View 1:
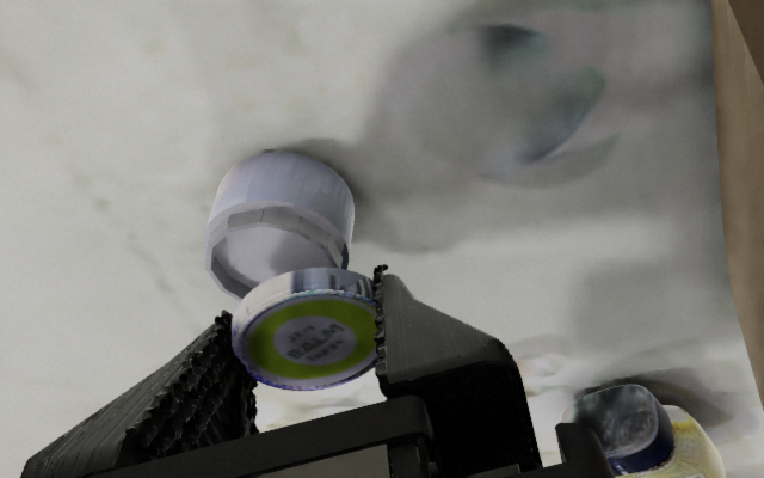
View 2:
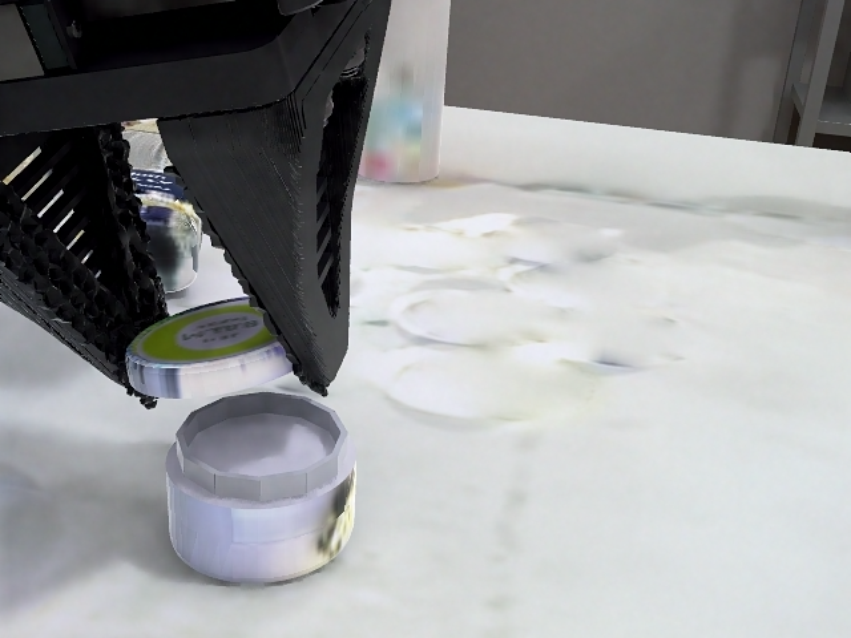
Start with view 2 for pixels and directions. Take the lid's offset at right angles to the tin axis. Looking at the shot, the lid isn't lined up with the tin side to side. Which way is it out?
Left

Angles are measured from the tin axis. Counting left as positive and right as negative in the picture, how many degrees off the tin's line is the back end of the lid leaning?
10°

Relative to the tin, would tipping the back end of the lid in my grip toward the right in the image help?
Yes

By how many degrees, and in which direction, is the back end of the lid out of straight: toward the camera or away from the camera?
6°, away from the camera

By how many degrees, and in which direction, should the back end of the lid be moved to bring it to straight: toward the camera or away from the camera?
6°, toward the camera

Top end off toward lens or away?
away

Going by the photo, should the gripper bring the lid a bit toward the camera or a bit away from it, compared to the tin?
A bit toward the camera, 11 mm.

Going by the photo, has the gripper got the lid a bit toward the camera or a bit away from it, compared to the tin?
A bit away from the camera, 11 mm.

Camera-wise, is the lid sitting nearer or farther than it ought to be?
farther
